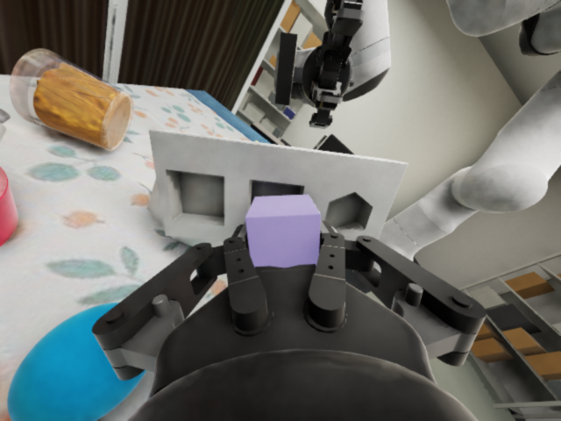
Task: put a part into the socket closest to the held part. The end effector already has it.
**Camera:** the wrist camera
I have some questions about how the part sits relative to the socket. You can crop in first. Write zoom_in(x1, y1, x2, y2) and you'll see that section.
zoom_in(230, 170, 350, 290)
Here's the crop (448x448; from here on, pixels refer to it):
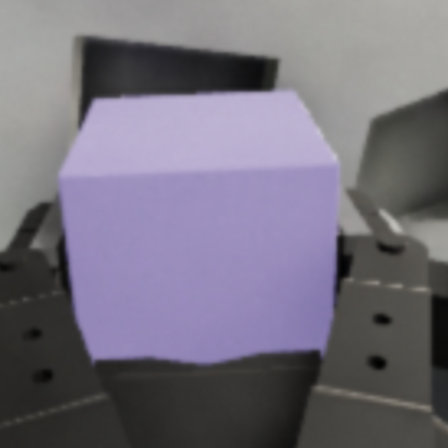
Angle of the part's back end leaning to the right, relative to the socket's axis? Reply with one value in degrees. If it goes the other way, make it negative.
0
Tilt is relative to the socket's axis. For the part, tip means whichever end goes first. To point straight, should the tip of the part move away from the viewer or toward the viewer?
toward
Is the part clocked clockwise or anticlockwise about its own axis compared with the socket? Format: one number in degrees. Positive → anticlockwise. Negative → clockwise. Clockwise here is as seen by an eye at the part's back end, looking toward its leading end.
9
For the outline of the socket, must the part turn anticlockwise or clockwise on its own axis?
Clockwise
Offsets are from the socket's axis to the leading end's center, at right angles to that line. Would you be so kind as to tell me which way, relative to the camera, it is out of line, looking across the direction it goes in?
Away from the camera
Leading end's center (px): [197, 185]
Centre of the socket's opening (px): [166, 141]
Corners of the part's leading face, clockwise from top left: [93, 98], [294, 89], [291, 264], [111, 272]
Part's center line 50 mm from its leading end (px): [203, 291]
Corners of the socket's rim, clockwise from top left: [73, 34], [280, 58], [247, 235], [64, 217]
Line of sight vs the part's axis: 24°
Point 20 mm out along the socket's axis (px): [165, 174]
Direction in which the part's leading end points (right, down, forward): [-0.01, -0.35, 0.94]
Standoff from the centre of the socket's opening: 2.5 mm
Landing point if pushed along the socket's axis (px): [197, 181]
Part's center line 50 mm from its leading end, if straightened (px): [204, 300]
